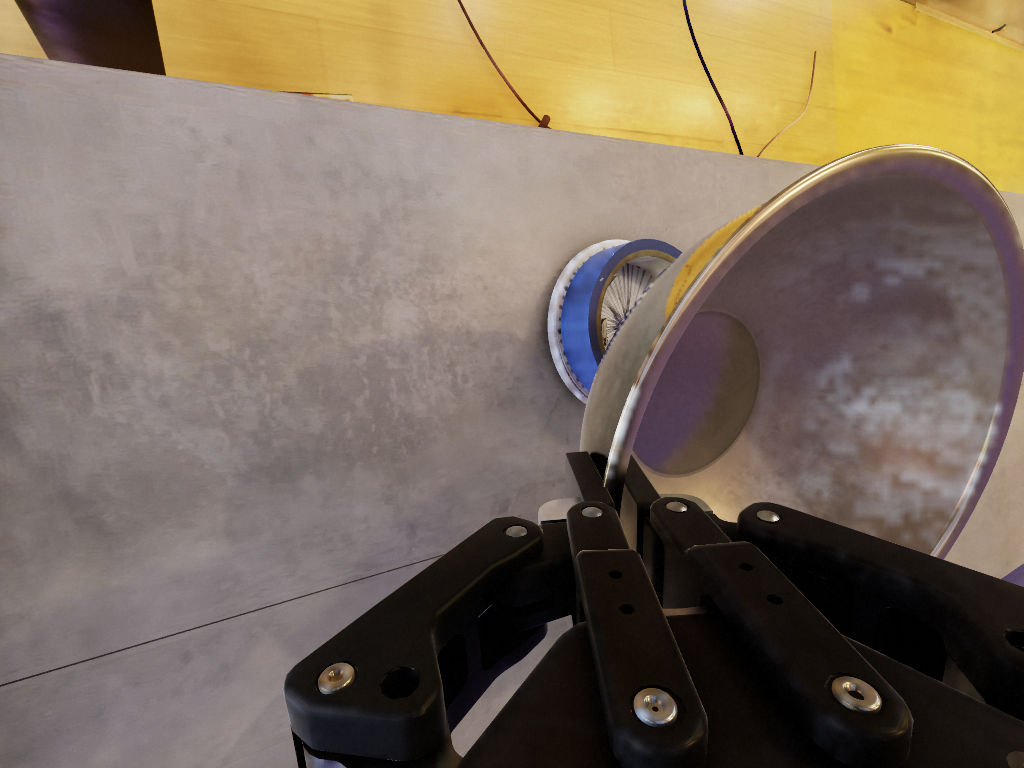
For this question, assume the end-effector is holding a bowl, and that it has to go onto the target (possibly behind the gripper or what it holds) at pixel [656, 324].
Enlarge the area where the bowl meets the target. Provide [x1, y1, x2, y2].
[370, 100, 910, 640]
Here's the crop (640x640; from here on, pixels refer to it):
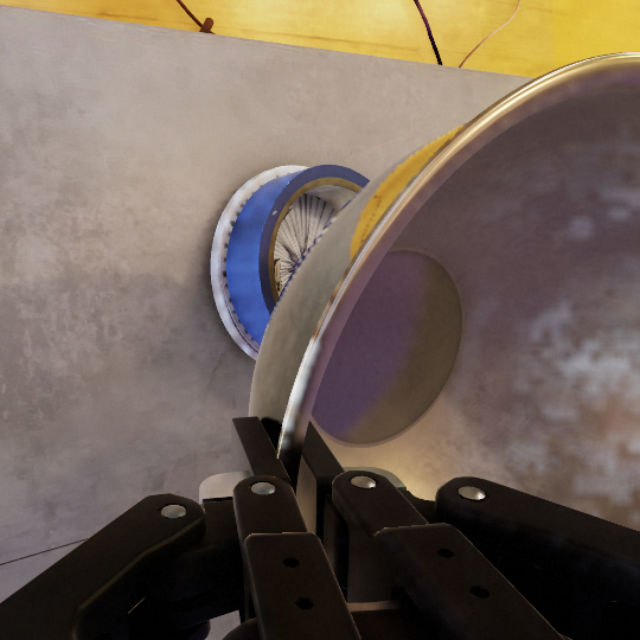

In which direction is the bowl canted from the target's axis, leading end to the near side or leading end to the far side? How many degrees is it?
Far side, 5.2°

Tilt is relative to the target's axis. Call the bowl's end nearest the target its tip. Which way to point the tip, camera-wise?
Toward the camera.

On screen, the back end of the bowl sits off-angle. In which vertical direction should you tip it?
Up

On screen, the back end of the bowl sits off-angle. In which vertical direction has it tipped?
Down

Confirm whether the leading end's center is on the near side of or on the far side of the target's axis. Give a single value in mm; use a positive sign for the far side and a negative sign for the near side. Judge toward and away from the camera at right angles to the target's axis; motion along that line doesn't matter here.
-20
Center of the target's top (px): [339, 265]
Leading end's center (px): [384, 350]
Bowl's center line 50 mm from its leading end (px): [492, 396]
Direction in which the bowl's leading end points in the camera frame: [-0.40, -0.28, 0.87]
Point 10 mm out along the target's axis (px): [355, 264]
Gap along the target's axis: 45 mm
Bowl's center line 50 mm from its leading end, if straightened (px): [506, 358]
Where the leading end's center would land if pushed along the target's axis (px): [306, 344]
